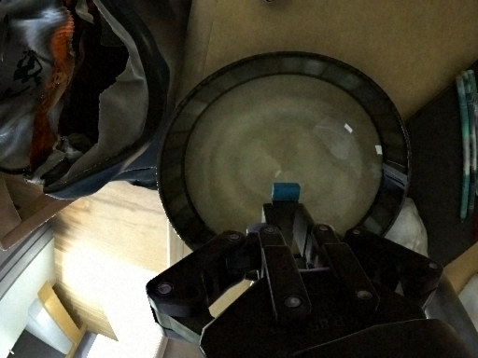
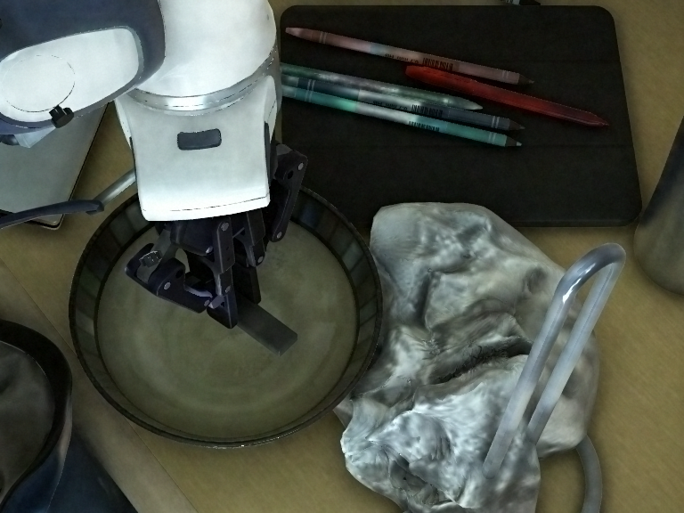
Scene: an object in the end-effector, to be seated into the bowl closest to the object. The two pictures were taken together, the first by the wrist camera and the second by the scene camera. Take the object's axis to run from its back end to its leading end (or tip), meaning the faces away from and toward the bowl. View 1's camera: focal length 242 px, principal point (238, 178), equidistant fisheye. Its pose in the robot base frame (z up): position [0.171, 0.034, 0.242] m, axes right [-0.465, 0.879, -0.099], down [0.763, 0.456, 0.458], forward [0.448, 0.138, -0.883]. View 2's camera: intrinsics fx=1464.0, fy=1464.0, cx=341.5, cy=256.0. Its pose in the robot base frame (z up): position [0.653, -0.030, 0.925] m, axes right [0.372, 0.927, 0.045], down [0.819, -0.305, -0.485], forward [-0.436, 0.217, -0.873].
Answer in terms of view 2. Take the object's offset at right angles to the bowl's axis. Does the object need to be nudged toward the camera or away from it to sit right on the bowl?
Away from it
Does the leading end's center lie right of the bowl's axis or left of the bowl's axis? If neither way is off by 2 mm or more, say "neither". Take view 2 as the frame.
Right
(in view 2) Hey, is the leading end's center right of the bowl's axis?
Yes
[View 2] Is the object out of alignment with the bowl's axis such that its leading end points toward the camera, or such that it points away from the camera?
Toward
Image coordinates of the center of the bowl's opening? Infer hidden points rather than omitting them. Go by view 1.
(288, 197)
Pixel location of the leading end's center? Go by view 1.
(281, 226)
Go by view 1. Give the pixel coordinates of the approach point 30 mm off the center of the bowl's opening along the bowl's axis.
(292, 222)
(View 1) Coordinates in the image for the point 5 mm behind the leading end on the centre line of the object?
(282, 230)
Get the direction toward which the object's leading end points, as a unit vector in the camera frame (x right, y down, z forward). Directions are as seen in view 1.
[0.03, -0.38, 0.93]
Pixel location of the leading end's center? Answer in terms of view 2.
(246, 317)
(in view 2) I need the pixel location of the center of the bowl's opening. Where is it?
(226, 300)
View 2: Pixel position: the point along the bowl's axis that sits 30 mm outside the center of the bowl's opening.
(225, 277)
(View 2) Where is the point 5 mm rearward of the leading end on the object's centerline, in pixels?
(246, 313)
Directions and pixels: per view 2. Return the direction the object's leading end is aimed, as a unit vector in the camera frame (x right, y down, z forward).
[-0.02, 0.58, 0.81]
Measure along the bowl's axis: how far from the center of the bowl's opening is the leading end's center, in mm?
8 mm
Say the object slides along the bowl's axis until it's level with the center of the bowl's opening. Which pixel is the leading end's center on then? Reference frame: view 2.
(246, 323)
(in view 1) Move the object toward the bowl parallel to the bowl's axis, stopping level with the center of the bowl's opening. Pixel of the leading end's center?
(280, 219)
